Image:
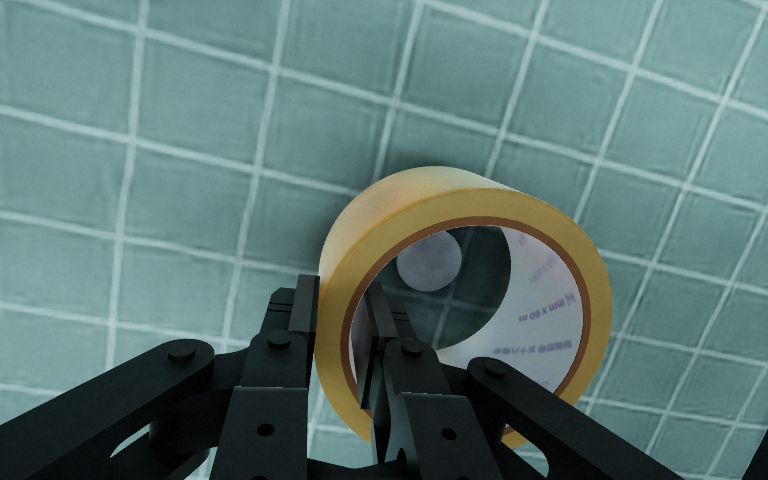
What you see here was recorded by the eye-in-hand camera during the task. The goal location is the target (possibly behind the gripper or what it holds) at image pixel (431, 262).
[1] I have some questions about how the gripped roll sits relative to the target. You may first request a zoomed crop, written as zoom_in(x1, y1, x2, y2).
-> zoom_in(260, 160, 550, 450)
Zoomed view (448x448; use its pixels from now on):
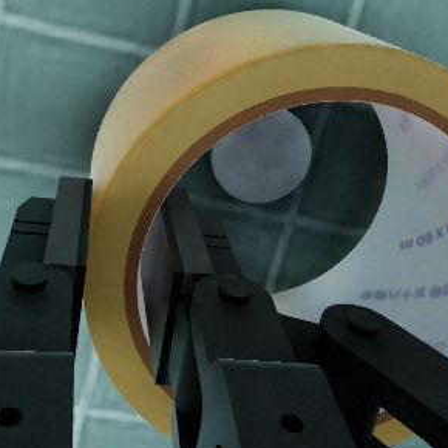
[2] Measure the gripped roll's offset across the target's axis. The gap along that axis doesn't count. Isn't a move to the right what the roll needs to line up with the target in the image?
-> Yes
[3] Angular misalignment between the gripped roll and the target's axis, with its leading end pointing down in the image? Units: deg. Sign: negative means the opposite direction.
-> 0
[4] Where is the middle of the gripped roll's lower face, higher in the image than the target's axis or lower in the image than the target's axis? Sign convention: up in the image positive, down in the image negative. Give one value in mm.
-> -6.1
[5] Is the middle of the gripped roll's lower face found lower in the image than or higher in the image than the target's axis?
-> lower
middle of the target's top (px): (264, 158)
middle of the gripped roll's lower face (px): (261, 179)
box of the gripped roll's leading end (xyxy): [90, 8, 421, 325]
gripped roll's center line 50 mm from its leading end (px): (317, 269)
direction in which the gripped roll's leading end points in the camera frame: [-0.12, -0.29, 0.95]
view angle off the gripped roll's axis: 26°
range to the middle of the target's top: 17.7 cm
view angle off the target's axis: 24°
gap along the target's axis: 0.4 mm
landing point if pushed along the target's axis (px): (261, 178)
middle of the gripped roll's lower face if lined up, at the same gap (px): (264, 158)
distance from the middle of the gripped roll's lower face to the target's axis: 6.2 mm
